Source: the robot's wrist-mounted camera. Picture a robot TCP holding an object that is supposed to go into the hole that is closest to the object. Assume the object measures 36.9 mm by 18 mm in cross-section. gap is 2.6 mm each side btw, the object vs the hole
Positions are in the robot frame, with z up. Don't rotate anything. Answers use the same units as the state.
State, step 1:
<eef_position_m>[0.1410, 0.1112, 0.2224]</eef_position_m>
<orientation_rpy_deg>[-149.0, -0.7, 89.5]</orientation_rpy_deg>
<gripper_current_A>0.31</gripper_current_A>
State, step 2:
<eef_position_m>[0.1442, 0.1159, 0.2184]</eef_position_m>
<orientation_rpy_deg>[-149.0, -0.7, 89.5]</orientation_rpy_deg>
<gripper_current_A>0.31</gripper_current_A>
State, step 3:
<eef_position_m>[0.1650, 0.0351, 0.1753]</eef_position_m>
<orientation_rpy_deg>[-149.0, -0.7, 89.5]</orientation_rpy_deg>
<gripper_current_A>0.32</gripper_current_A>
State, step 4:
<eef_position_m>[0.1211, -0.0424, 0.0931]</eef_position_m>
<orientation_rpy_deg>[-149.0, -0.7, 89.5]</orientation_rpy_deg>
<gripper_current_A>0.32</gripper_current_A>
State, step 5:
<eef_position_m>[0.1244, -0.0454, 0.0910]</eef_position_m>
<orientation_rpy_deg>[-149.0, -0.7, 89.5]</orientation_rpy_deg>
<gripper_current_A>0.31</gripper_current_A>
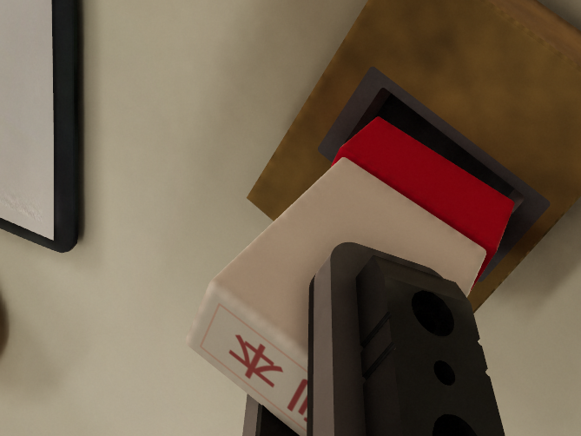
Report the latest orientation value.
[-149.0, -0.7, 89.5]
